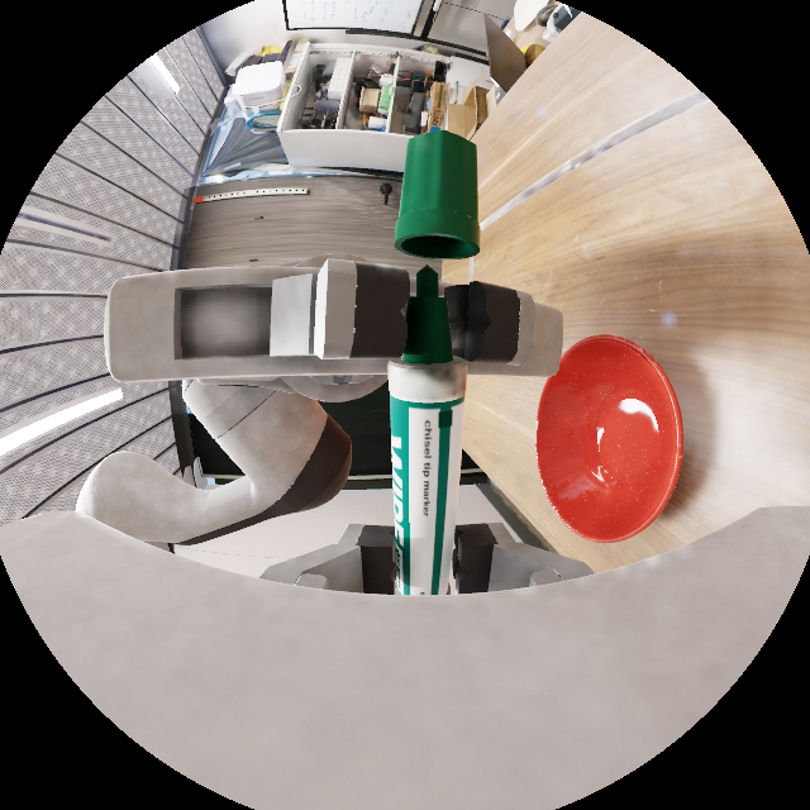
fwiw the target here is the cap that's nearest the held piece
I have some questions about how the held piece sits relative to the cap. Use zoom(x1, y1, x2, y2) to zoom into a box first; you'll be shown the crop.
zoom(300, 170, 560, 430)
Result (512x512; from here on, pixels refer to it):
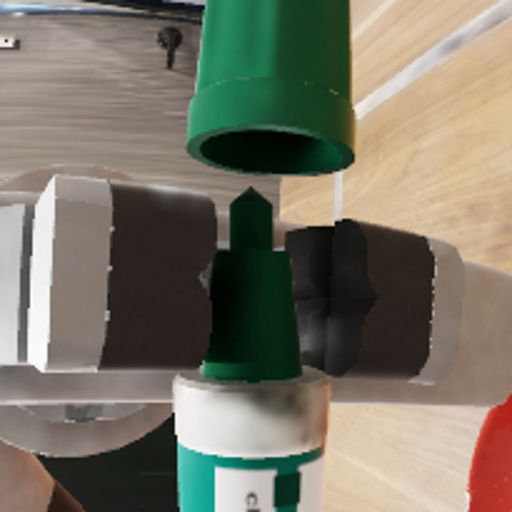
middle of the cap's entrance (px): (270, 154)
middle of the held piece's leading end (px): (250, 186)
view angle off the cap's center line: 72°
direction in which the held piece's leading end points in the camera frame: [-0.02, -0.95, -0.32]
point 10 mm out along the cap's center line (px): (265, 244)
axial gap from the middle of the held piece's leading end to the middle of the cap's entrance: 4 mm
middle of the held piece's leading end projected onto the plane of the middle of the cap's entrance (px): (252, 152)
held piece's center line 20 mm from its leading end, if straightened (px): (238, 374)
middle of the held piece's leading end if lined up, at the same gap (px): (268, 187)

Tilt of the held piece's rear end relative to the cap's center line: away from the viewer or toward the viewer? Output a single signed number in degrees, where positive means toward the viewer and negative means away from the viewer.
-7

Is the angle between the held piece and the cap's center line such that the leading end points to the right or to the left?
left

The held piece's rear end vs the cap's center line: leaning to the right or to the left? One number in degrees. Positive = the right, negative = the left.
4
